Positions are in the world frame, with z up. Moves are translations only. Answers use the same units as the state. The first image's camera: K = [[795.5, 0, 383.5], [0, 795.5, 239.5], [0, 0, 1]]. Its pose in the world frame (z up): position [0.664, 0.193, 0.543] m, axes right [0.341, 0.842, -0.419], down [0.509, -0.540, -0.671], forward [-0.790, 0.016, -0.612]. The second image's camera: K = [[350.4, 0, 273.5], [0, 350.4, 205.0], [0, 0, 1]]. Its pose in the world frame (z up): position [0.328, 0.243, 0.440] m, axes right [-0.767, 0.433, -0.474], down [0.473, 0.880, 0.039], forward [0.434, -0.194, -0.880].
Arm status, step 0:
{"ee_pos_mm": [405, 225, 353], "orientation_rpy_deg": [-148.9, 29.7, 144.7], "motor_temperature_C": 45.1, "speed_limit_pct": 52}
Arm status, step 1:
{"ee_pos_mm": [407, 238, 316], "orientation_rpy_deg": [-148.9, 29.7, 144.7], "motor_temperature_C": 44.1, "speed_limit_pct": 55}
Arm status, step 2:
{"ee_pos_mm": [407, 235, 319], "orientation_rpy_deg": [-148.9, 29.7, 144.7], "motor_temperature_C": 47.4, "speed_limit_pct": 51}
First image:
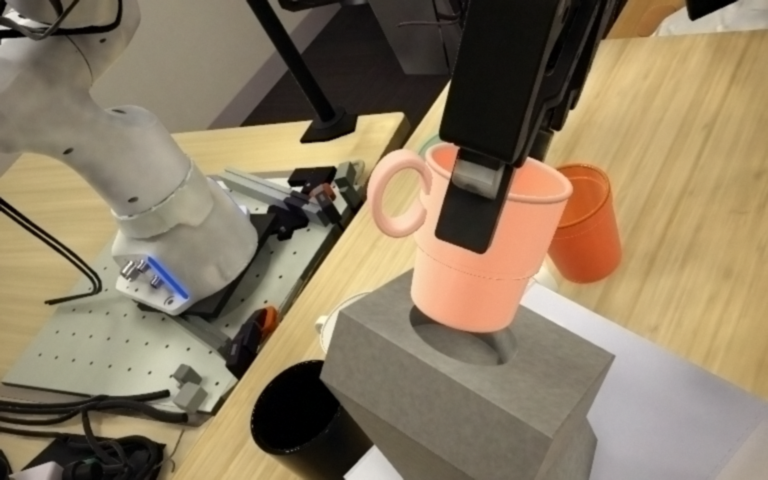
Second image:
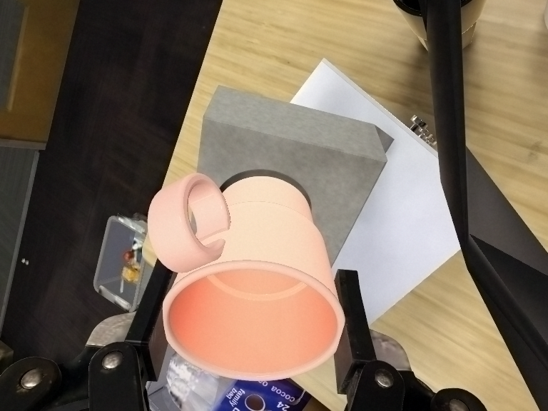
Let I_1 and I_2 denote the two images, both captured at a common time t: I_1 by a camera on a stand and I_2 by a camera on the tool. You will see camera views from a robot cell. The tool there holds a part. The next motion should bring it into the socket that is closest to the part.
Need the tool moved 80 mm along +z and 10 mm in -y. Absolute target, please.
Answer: [407, 225, 399]

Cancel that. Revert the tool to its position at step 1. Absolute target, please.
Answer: [407, 238, 316]

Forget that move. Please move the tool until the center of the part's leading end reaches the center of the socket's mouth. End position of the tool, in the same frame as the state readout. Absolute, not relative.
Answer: [411, 230, 309]

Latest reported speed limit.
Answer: 51%
